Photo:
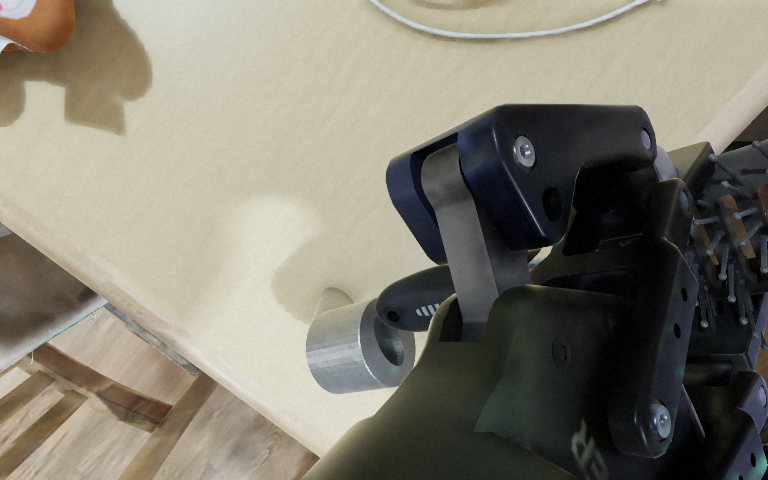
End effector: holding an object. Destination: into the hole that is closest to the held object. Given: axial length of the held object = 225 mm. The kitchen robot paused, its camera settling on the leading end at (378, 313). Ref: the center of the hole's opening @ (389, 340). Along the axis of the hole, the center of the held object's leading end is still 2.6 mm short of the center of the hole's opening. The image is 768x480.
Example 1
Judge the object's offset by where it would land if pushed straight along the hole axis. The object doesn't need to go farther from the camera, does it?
Yes, it does.
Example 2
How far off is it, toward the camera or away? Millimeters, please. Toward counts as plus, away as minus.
+6.9 mm
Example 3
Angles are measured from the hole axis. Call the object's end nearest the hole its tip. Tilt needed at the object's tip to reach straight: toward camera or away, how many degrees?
Toward, 2°
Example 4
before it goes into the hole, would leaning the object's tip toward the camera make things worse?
no
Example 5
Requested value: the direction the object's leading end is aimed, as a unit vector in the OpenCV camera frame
[-0.74, 0.28, 0.61]
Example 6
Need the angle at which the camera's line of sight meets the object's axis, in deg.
49
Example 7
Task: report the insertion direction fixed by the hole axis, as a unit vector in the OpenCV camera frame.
[-0.76, 0.28, 0.58]
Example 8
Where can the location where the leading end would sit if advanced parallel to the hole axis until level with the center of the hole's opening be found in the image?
(374, 314)
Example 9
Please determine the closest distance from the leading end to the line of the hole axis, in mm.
15.7
